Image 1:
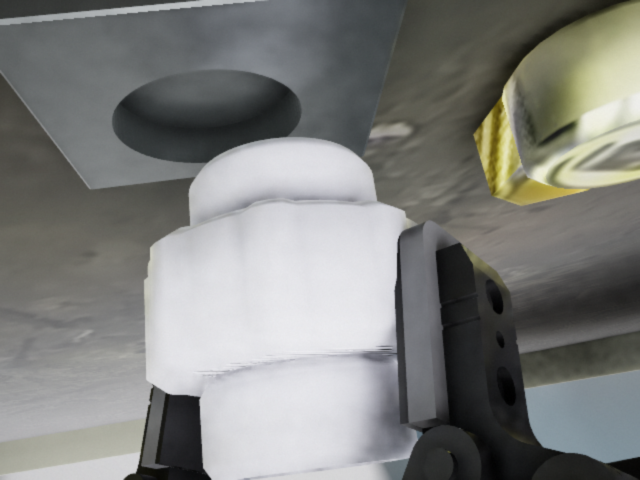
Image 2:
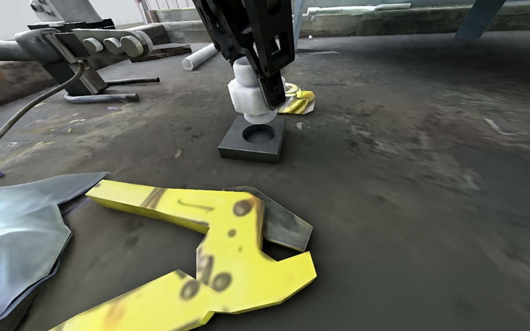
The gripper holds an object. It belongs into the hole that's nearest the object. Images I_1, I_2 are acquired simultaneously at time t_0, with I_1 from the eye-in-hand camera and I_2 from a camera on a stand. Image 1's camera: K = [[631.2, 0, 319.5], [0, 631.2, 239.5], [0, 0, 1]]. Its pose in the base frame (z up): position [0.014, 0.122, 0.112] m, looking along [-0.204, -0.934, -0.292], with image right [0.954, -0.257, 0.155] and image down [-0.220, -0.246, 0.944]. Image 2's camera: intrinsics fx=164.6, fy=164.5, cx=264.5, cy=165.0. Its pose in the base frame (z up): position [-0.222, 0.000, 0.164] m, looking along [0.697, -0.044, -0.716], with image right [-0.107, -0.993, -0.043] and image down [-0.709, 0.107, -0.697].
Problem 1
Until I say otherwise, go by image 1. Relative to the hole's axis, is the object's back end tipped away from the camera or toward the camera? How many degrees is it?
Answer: Toward, 4 degrees
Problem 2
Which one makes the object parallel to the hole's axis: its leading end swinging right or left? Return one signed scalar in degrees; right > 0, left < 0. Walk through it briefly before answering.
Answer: Leading end at (280, 180)
50 mm back along its center line: (304, 394)
If it were straight, that would be at (313, 394)
The difference has a component of 8.9 px left
At about 4.74 px/mm, that's 8.9 / 4.74 = 1.9 mm
Its back end leans asin(1.9 / 50) = 2° that way, so its leading end points right
Answer: -2
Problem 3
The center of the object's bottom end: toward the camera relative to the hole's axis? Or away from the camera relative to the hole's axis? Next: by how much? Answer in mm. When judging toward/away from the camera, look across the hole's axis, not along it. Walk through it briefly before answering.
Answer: Image 1: leading end at (280, 180), hole at (209, 122)
Image 2: leading end at (260, 115), hole at (258, 133)
Let g be the gap along the axis, d the offset away from image 1's camera, and s the offset to the right in image 1
s ≈ 15.0 mm
In image 1 it looks 14.7 mm out along the axis: 0.88 g + 0.48 d - 0.03 s = 14.7
In image 2 it looks 4.7 mm across the axis (right is positive): 0.96 d + 0.28 s = 4.7
Solving: g = 16.9 mm, d = 0.5 mm
Answer: Away, 0.5 mm
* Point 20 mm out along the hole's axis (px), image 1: (218, 199)
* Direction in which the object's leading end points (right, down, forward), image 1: [-0.12, -0.93, 0.35]
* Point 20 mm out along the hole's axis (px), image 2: (257, 119)
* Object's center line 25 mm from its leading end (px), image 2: (258, 97)
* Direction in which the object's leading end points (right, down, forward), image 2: [0.11, 0.68, 0.73]
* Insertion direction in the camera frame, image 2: [0.04, 0.70, 0.72]
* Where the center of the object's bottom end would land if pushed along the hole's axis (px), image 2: (261, 126)
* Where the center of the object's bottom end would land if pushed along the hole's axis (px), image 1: (271, 116)
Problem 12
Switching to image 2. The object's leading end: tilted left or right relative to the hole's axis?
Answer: Right
